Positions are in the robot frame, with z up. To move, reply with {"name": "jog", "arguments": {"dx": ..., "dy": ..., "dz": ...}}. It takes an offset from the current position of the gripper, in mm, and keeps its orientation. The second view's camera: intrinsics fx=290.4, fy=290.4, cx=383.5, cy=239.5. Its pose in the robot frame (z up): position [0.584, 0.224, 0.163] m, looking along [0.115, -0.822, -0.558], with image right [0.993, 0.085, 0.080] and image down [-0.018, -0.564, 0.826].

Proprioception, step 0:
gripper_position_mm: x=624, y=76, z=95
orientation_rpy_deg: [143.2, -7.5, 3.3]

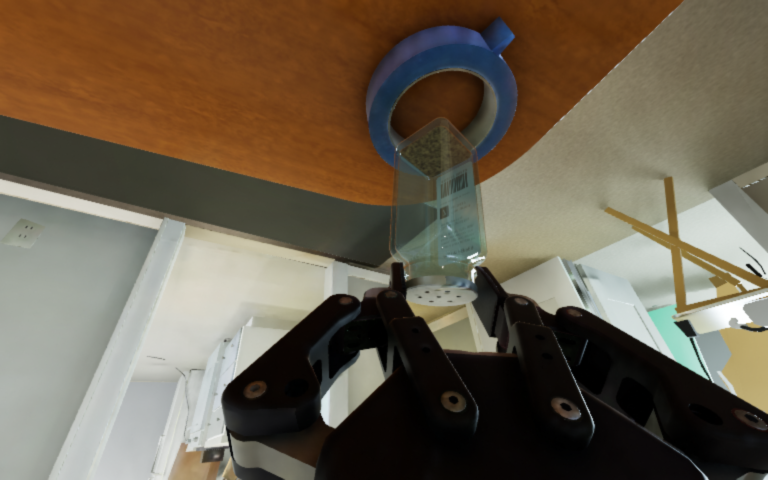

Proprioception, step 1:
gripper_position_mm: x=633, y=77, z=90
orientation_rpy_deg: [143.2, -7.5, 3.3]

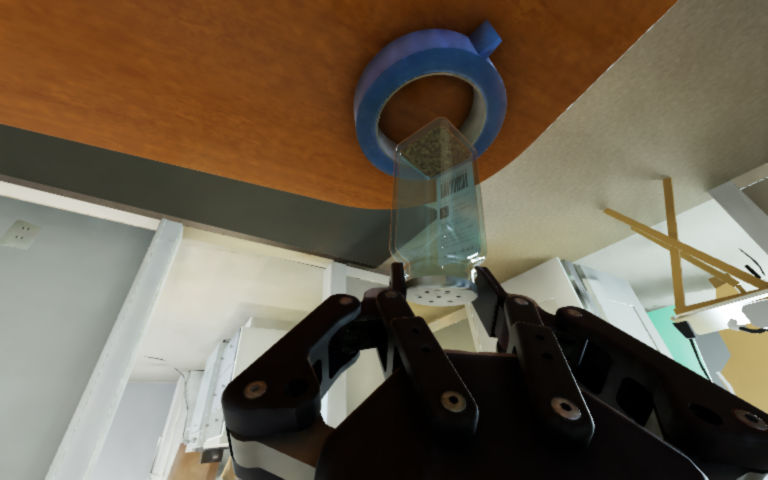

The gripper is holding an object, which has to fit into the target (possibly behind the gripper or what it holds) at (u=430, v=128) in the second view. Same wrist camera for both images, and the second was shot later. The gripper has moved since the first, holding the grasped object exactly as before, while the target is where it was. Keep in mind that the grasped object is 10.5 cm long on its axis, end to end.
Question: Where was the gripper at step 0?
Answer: x=624, y=76, z=95

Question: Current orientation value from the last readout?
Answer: [143.2, -7.5, 3.3]

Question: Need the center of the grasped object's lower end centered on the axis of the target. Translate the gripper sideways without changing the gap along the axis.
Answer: {"name": "jog", "arguments": {"dx": 0, "dy": 1, "dz": 0}}

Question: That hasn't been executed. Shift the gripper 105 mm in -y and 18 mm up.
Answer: {"name": "jog", "arguments": {"dx": 0, "dy": -105, "dz": 18}}
